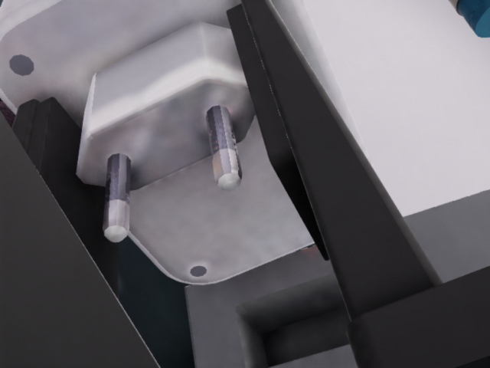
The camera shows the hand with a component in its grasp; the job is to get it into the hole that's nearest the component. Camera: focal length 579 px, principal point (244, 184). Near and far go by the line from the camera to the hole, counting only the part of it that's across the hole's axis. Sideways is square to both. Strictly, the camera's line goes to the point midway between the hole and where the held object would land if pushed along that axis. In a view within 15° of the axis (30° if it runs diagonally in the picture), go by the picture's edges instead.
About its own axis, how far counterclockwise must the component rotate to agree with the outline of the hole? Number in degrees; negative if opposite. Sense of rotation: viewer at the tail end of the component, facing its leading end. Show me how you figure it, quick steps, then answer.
Across its leading end, its midline runs from (204, 261) to (355, 197)
Matched to the hole, that would run from (204, 258) to (356, 199)
So it's rolled about 2° counterclockwise
So: -2
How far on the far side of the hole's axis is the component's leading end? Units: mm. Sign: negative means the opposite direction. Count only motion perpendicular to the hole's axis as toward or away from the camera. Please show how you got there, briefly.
Leading end at (278, 230), hole at (333, 309)
Gap along the axis ≈ 30.5 mm
Pushed straight in, it lands at (303, 272)
Its miss has a component of 47.4 px away from the camera
Scale that way ≈ 3.06 px/mm
Offset = 47.4 / 3.06 = 15.5 mm
So: 15.5
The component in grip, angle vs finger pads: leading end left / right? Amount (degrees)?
1° right
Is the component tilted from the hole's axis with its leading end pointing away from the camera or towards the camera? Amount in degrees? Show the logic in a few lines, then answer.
If it were straight, the component would be seen about 30° from end-on
It's seen about 45° from end-on
Its tail end leans 45 - 30 = 15° away from the camera, so its leading end points towards the camera
So: 15° towards
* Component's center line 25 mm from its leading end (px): (238, 169)
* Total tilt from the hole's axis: 15°
